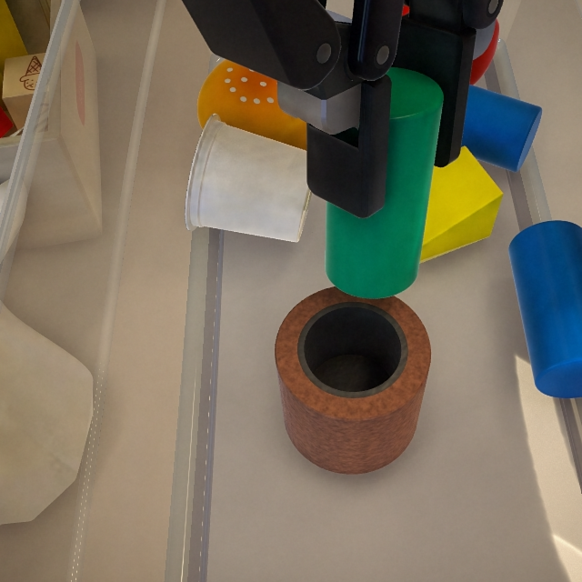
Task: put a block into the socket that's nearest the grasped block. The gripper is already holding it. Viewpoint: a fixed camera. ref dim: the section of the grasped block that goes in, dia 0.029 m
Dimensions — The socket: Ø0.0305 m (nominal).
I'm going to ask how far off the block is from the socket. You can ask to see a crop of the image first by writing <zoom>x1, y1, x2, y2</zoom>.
<zoom>250, 170, 530, 450</zoom>
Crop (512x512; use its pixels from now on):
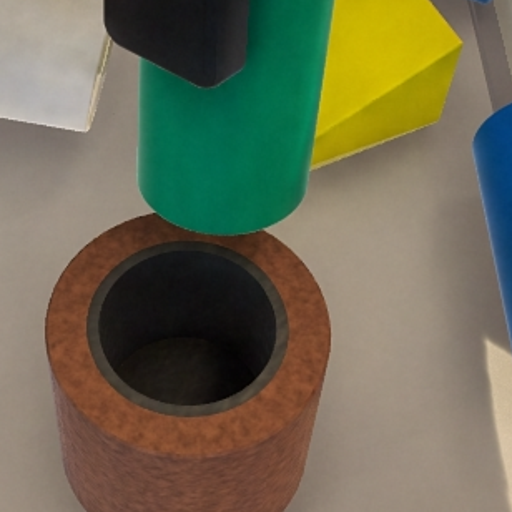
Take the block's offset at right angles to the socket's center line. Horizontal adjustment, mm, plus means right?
-4.6 mm
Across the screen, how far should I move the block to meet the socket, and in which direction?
4.6 mm to the left
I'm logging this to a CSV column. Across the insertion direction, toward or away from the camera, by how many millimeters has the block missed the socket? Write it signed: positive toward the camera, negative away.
-18.7
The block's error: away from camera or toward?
Away from the camera.
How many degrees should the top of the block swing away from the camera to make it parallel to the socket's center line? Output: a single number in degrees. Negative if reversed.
-14
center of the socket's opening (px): (186, 325)
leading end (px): (221, 181)
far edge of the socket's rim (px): (191, 250)
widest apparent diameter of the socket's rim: 178 px
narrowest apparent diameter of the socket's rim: 154 px
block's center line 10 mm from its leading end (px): (225, 134)
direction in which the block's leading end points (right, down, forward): [0.02, 0.75, 0.66]
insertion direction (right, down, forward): [0.05, 0.56, 0.82]
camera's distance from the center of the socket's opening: 23.0 cm
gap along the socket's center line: 16.6 mm
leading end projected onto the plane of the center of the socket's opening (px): (217, 236)
